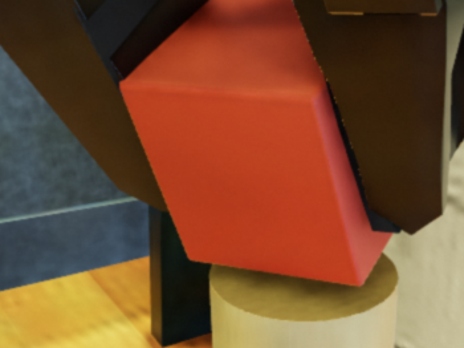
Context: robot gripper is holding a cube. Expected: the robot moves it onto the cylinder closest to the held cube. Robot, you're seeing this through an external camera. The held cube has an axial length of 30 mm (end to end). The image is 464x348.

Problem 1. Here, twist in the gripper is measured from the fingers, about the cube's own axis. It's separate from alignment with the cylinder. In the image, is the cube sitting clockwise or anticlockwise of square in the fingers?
clockwise

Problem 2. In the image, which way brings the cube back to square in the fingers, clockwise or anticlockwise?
anticlockwise

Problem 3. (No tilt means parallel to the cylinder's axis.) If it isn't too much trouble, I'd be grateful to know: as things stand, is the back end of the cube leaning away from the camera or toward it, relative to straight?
Toward

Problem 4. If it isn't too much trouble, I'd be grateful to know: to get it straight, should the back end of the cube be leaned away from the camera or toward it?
Away

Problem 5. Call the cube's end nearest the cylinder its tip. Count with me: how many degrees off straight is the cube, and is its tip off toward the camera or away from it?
12 degrees, away from the camera.

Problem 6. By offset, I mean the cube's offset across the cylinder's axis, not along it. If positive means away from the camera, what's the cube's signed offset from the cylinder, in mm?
+4.8 mm

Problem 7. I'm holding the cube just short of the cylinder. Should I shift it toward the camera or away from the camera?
I should shift it toward the camera.

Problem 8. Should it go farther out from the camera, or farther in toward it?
Farther in toward the camera, 4.8 mm.

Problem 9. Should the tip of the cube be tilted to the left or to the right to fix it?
The tip should be tilted to the left.

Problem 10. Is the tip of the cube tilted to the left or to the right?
The tip is tilted to the right.

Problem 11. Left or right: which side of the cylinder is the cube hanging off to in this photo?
right

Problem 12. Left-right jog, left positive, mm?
1.5 mm
